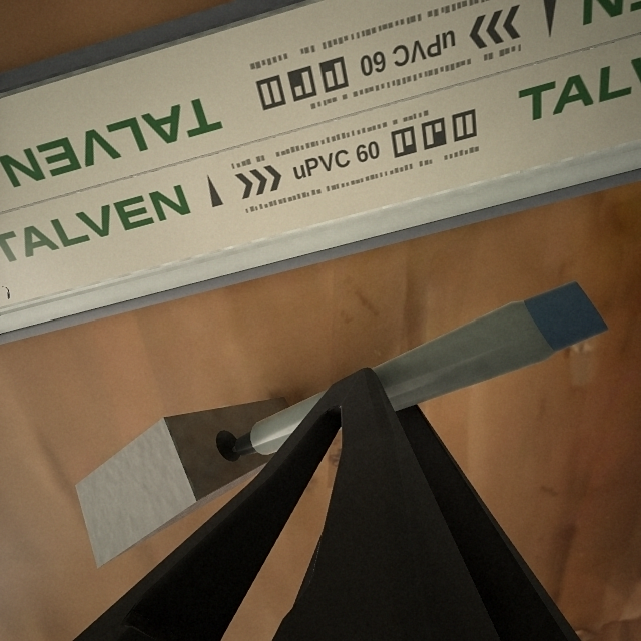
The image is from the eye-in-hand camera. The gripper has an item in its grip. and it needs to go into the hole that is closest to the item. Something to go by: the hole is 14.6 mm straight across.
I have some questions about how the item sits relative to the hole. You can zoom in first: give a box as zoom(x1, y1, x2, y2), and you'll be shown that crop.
zoom(170, 340, 320, 490)
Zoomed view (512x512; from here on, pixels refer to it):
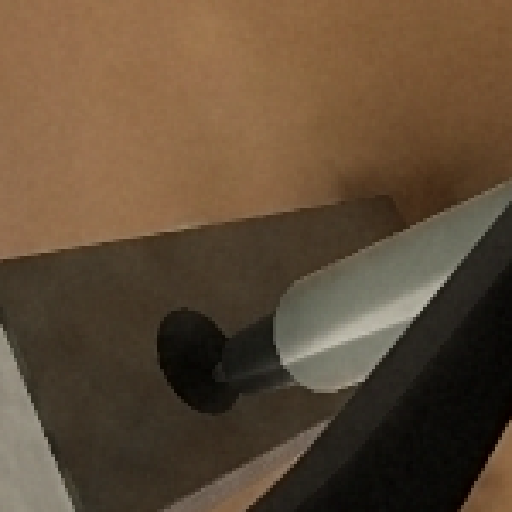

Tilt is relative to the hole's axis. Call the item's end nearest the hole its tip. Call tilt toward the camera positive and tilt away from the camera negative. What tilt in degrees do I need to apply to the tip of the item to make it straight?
+24°

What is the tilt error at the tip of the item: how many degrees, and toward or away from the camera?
24° away from the camera

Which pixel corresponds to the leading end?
(217, 374)

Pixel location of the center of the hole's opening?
(199, 360)

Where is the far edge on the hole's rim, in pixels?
(228, 340)

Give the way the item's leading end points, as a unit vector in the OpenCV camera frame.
[-0.68, 0.45, 0.58]

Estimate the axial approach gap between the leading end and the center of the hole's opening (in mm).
1 mm

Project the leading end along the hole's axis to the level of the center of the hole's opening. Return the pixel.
(209, 380)

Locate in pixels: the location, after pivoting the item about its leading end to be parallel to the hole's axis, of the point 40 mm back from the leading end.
(455, 208)

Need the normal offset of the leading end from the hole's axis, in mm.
3 mm

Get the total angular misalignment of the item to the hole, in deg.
25 degrees
